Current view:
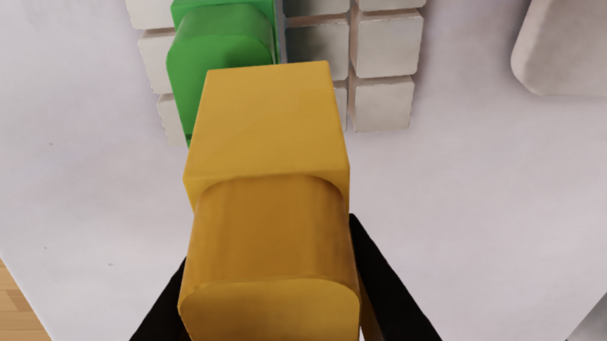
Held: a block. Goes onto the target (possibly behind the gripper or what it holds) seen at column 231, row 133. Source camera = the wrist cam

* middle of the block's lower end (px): (278, 159)
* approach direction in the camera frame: [-0.03, -0.61, 0.79]
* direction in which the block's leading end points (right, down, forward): [-0.01, -0.64, 0.77]
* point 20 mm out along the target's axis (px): (226, 181)
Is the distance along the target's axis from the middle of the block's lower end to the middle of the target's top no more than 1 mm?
no
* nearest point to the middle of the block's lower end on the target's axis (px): (230, 143)
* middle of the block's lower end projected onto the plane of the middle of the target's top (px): (278, 148)
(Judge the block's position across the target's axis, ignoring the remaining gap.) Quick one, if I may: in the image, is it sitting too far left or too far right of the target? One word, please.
right
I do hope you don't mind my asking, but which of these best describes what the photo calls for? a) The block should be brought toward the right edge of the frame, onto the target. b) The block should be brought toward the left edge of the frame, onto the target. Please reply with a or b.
b
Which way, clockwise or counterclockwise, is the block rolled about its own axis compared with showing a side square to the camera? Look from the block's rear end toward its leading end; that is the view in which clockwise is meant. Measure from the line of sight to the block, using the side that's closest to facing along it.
counterclockwise
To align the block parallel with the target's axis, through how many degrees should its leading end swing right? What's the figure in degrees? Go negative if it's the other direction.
-1
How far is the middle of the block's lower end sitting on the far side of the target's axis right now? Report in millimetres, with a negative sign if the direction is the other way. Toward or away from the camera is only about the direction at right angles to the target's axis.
5
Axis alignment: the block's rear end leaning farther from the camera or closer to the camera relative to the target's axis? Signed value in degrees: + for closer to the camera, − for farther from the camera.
-2
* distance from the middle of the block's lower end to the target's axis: 14 mm
